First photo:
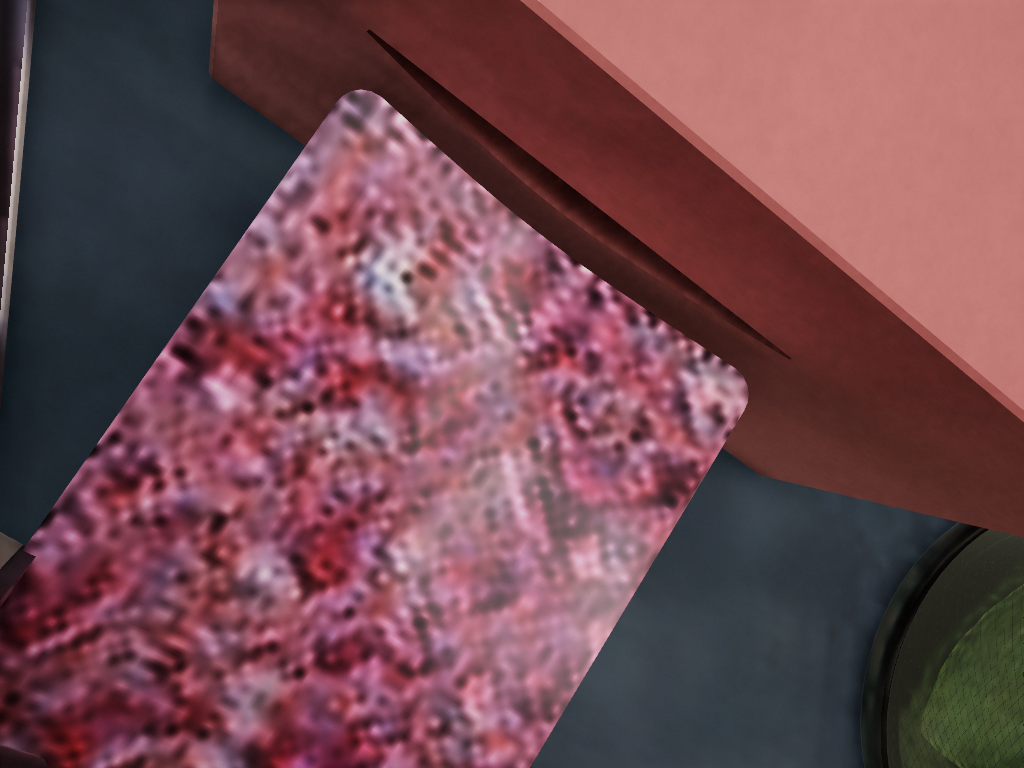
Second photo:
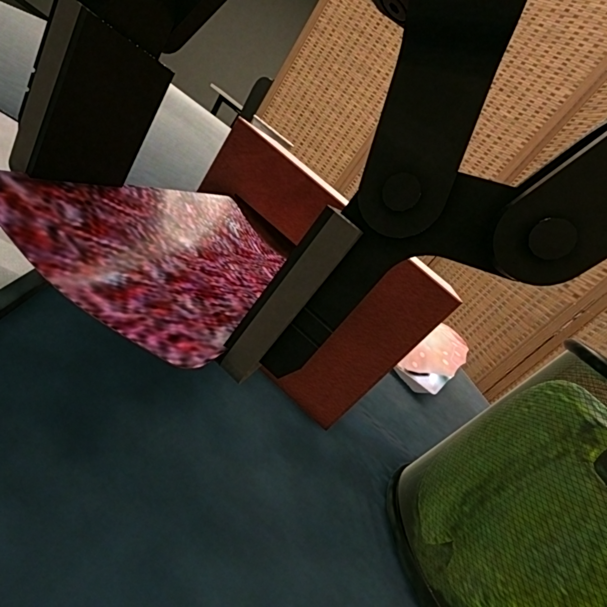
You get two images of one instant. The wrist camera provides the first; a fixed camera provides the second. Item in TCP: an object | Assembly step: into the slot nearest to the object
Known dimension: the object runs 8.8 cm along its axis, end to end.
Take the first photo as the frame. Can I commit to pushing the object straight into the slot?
Yes. It's lined up and straight, so guide it straight in.
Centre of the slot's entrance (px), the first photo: (582, 212)
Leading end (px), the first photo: (563, 242)
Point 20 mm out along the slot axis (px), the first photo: (485, 365)
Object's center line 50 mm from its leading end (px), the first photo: (306, 638)
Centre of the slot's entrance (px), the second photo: (279, 243)
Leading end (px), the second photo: (275, 244)
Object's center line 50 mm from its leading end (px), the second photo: (201, 255)
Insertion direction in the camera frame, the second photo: [0.31, -0.21, 0.93]
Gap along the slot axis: 3.9 mm
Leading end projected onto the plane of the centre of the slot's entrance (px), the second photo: (279, 244)
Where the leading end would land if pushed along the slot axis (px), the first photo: (581, 213)
